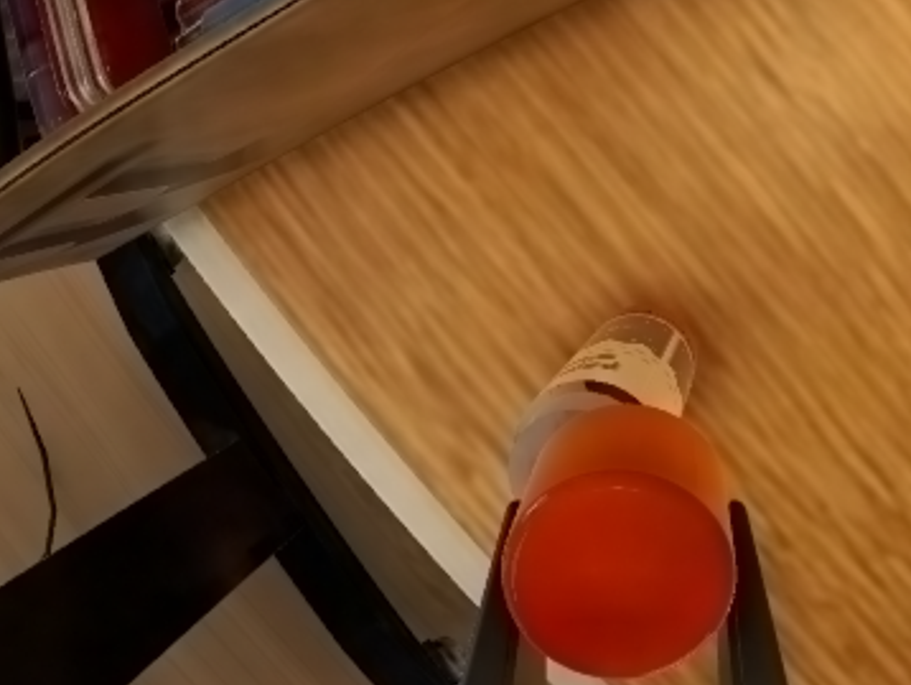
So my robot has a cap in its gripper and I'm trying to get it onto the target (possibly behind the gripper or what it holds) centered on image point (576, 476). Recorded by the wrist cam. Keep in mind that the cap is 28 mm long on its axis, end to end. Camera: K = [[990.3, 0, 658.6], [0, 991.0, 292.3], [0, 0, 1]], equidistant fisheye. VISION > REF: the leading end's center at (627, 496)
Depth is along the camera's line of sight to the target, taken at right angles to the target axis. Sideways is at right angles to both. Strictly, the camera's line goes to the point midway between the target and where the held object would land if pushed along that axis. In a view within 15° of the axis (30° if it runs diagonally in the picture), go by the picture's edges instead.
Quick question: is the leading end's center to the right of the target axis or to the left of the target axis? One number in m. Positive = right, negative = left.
0.008

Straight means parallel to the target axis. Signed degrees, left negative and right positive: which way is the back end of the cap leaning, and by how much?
+5°

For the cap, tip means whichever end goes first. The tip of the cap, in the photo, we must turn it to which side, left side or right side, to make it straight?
right

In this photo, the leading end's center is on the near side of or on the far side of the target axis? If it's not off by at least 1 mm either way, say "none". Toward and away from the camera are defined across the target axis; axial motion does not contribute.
near side

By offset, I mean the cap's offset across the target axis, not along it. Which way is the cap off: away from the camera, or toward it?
toward
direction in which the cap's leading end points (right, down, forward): [-0.01, -0.17, 0.99]
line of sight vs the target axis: 22 degrees
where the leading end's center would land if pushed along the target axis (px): (641, 456)
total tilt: 6 degrees
